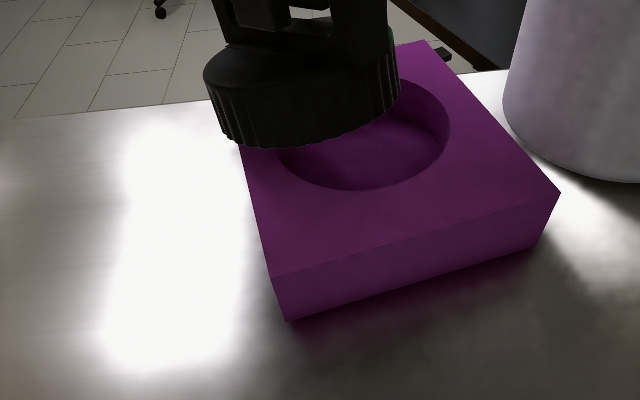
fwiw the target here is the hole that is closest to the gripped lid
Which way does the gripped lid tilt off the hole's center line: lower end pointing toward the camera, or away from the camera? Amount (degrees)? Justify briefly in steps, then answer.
Lower end at (308, 101)
20 mm back along its center line: (296, 50)
If it were straight, that would be at (302, 54)
The difference has a component of 6.5 px away from the camera
At about 1.53 px/mm, that's 6.5 / 1.53 = 4.2 mm
Its upper end leans asin(4.2 / 20) = 12° that way, so its lower end points toward the camera
So: Toward, 12°
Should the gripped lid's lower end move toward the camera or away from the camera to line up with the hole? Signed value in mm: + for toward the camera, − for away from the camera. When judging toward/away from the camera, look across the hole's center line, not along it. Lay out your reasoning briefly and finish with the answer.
Lower end at (308, 101), hole at (358, 124)
Gap along the axis ≈ 11.6 mm
Pushed straight in, it lands at (312, 125)
Its miss has a component of 3.7 px away from the camera
Scale that way ≈ 1.62 px/mm
Offset = 3.7 / 1.62 = 2.3 mm
So: 2.3
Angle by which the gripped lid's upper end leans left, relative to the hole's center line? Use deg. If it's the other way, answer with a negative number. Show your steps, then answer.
Lower end at (308, 101)
20 mm back along its center line: (296, 50)
If it were straight, that would be at (302, 54)
The difference has a component of 5.7 px left
At about 2.85 px/mm, that's 5.7 / 2.85 = 2.0 mm
Its upper end leans asin(2.0 / 20) = 6° that way, so its lower end points right
So: 6
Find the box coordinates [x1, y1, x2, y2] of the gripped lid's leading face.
[221, 65, 400, 150]
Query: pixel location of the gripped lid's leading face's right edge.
(399, 83)
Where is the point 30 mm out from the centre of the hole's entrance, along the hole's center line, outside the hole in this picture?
(355, 56)
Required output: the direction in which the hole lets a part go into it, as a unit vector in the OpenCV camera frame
[0.10, 0.65, 0.75]
